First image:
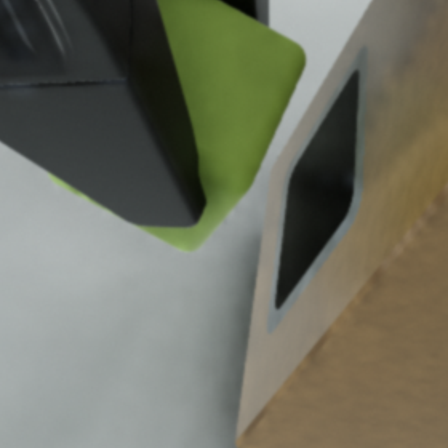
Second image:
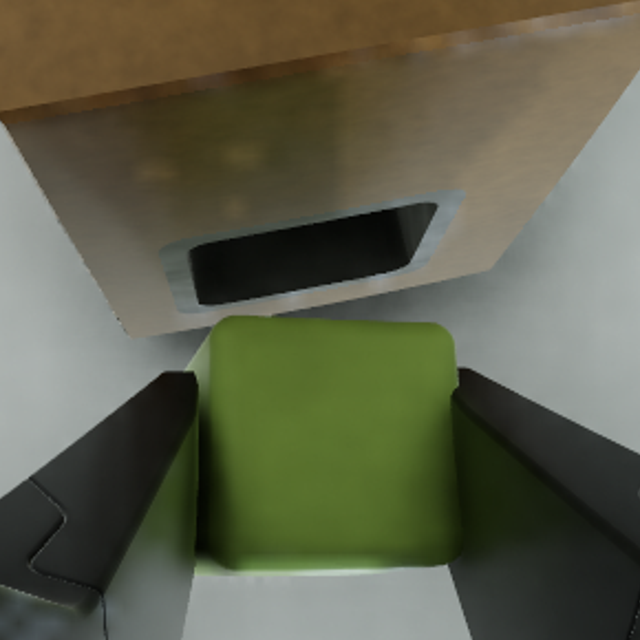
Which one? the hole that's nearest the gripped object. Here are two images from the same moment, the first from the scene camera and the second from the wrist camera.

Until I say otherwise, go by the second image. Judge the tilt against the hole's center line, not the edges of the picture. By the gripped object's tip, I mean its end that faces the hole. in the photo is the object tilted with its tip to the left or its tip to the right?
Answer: right
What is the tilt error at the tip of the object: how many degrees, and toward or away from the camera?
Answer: 5° away from the camera
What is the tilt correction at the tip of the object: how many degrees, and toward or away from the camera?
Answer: 5° toward the camera
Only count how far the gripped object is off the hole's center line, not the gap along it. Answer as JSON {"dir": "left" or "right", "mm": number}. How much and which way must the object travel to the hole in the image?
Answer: {"dir": "right", "mm": 2.1}
